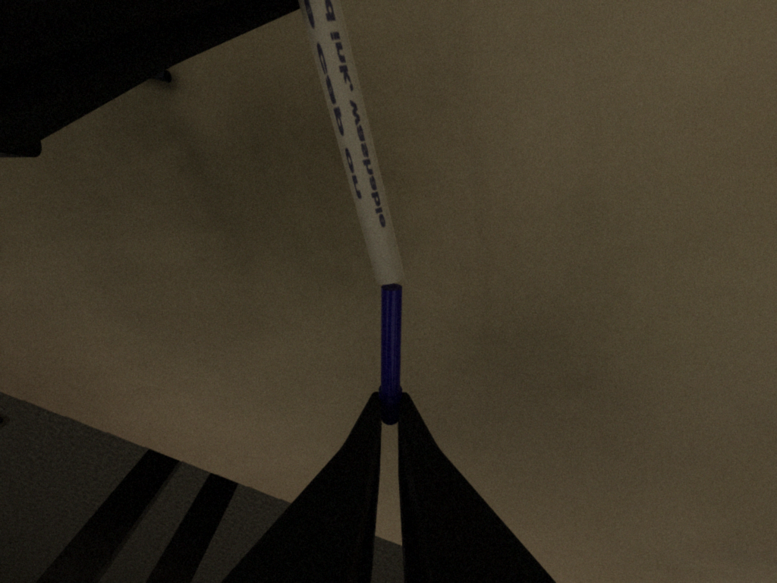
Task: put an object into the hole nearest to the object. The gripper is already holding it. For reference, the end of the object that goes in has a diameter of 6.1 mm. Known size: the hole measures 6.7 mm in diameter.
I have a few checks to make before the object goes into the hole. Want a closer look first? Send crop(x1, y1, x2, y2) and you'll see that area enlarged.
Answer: crop(340, 270, 460, 390)
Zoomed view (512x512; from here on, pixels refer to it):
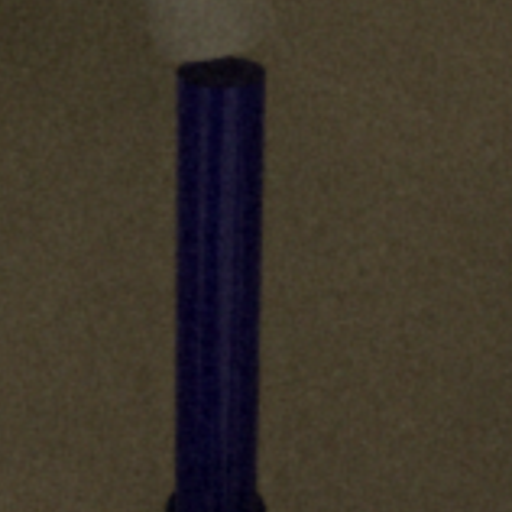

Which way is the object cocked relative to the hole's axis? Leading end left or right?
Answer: Right
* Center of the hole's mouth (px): (216, 35)
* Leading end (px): (221, 71)
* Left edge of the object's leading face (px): (175, 72)
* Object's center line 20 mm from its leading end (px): (218, 328)
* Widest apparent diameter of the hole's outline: 101 px
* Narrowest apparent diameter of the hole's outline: 36 px
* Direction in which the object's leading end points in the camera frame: [0.01, -0.93, -0.38]
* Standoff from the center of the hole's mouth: 2 mm
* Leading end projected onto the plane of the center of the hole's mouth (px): (214, 44)
